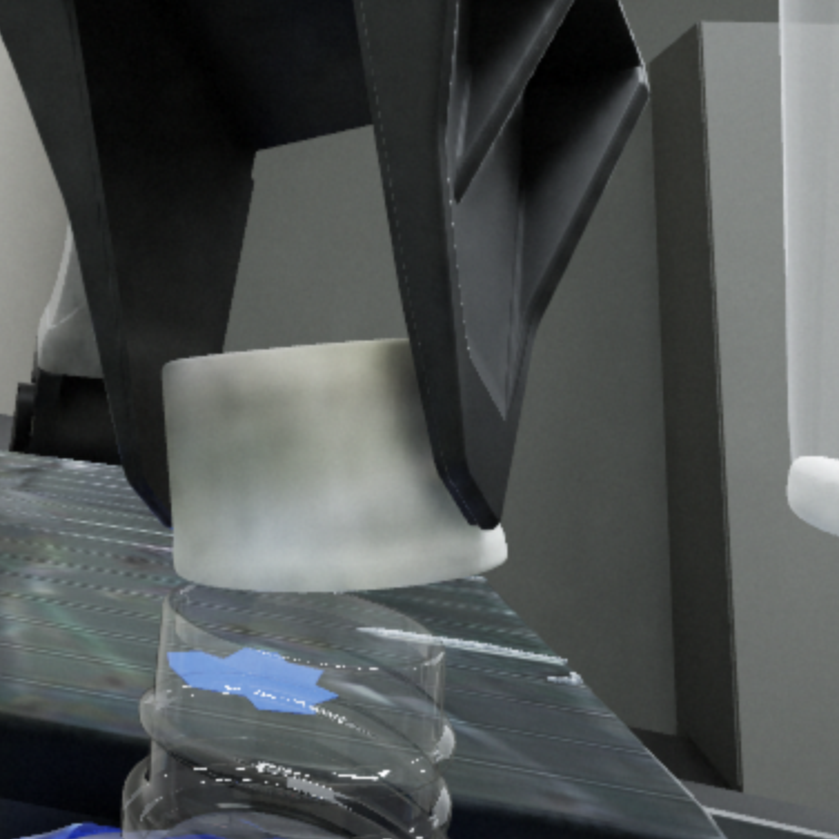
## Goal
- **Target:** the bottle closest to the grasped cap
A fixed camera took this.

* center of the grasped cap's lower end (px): [335, 560]
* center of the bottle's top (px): [300, 615]
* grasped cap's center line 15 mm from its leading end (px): [316, 433]
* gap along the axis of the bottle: 7 mm
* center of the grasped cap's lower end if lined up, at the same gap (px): [302, 558]
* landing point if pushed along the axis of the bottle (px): [333, 618]

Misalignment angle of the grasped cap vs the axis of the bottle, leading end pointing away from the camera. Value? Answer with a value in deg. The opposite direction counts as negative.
-3.3

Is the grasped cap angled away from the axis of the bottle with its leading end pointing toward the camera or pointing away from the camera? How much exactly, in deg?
3.3° toward

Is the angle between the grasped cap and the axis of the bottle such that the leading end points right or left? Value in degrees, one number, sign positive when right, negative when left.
11.4

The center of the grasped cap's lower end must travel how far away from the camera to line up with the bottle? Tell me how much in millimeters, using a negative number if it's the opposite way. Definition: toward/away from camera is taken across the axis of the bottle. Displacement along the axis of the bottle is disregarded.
-1
